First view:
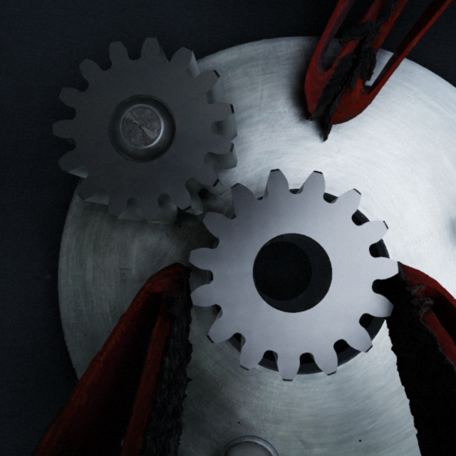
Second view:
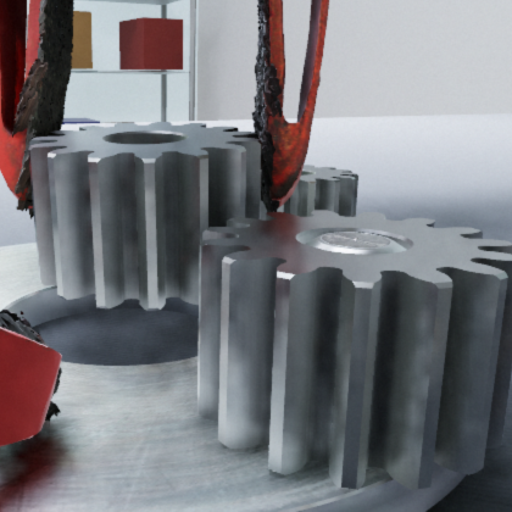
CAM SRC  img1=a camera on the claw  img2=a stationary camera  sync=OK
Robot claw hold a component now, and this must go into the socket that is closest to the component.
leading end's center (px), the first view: [281, 270]
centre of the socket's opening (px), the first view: [298, 281]
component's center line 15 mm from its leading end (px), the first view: [287, 271]
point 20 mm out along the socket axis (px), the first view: [307, 291]
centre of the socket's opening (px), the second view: [125, 313]
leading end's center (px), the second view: [149, 267]
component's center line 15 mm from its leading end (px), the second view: [146, 192]
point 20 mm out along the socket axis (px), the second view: [124, 217]
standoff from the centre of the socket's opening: 11 mm
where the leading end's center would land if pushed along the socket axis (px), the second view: [149, 321]
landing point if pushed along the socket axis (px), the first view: [279, 267]
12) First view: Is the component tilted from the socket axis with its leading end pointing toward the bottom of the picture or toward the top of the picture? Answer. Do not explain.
down
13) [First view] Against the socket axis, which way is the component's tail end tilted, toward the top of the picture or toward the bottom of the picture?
up
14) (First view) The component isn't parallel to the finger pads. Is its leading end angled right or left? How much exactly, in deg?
0°
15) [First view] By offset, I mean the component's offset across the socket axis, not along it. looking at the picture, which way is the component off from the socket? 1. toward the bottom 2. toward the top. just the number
2
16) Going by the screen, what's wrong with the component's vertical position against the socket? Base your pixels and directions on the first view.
It's high
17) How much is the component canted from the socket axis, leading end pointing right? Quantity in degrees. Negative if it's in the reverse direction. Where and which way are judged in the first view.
-1
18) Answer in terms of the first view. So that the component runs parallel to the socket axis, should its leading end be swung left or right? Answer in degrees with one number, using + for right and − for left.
1
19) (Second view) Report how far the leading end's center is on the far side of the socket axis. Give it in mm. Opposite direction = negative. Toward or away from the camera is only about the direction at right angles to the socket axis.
-5
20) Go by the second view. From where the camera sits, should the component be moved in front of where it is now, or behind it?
behind
